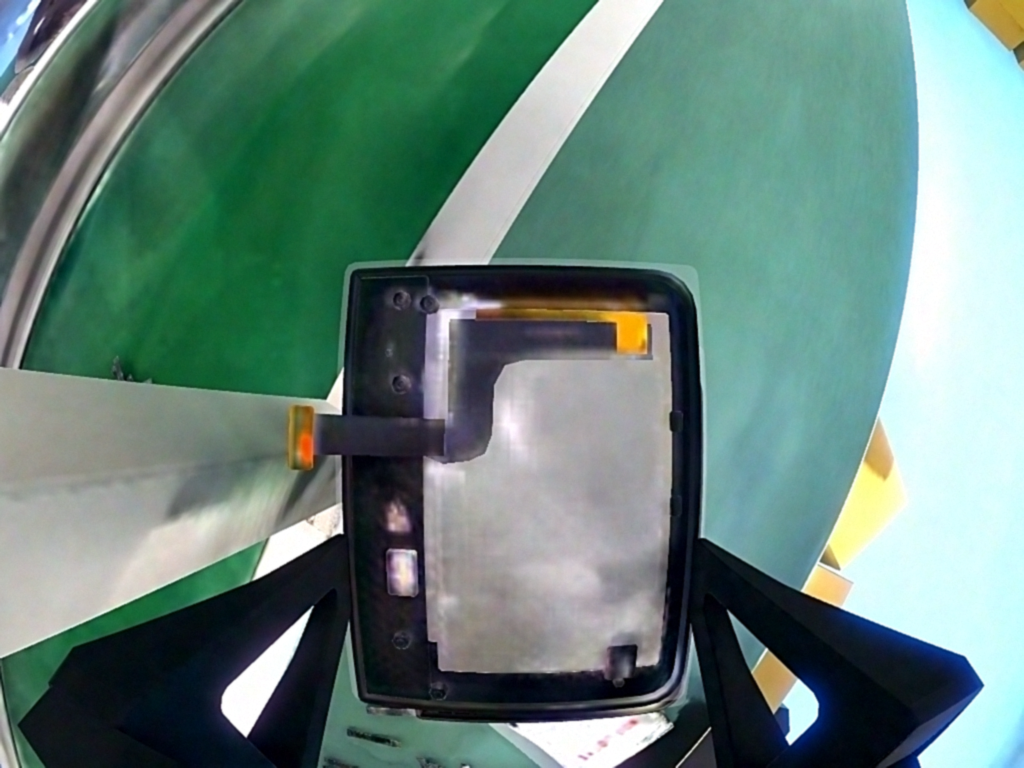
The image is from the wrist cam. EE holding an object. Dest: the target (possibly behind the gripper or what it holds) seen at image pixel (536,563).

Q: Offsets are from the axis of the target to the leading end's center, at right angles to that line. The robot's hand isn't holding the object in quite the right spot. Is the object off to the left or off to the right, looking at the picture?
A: It's off to the left.

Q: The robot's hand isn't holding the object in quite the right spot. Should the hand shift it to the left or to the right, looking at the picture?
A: It should shift it to the right.

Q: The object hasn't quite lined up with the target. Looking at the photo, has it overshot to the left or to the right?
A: It has overshot to the left.

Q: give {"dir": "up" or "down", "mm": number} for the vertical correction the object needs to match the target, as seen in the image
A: {"dir": "down", "mm": 20.7}

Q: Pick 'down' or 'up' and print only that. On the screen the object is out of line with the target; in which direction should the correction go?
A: down
